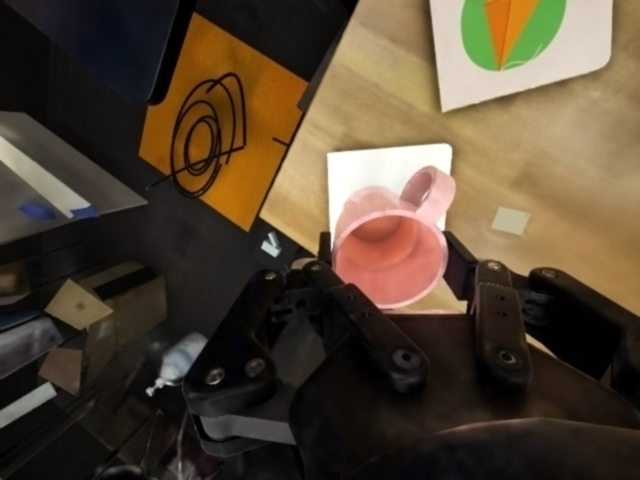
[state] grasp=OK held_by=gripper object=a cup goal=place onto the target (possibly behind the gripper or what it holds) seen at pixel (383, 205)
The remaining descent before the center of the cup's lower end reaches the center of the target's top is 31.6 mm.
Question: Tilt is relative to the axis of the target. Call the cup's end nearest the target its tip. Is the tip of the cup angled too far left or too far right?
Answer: Too far left

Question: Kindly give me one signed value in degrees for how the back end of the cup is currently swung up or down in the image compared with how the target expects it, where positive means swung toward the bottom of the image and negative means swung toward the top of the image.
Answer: +8°

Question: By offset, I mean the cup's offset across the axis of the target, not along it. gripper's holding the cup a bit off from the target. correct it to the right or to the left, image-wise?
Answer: to the right
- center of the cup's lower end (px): (372, 216)
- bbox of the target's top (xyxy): [324, 142, 453, 261]
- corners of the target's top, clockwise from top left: (324, 150), (453, 142), (443, 261), (330, 254)
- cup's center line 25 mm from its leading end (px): (377, 230)
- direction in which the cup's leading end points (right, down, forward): [0.03, -0.47, 0.88]
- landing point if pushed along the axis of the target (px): (378, 206)
